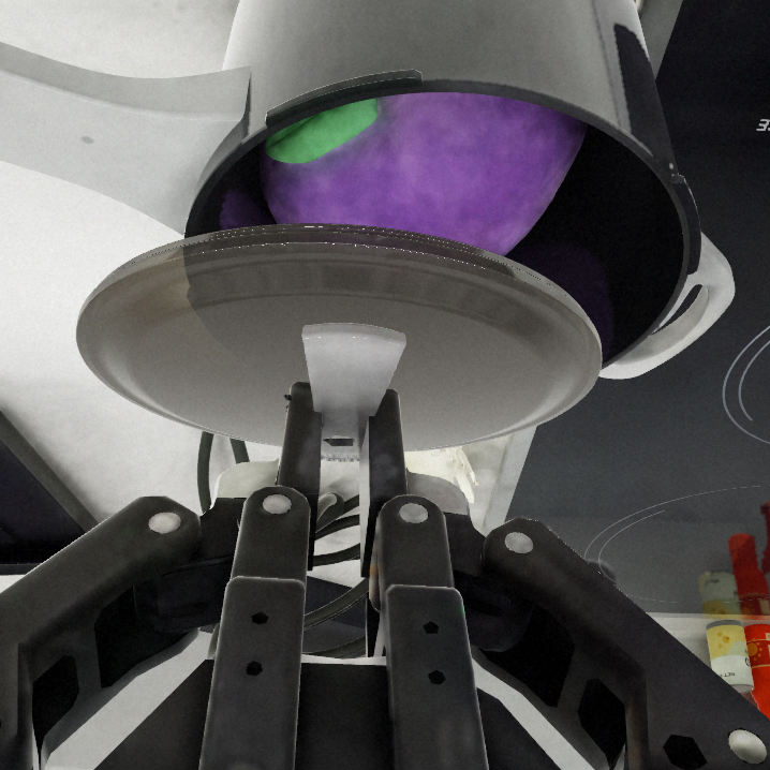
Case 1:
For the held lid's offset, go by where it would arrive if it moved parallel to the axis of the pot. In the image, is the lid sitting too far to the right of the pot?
No
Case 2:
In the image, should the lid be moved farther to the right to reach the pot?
Yes
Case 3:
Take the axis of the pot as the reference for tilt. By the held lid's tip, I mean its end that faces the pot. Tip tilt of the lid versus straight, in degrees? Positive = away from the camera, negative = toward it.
-10°
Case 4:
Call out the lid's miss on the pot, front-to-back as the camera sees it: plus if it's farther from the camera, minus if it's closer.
+4.8 mm
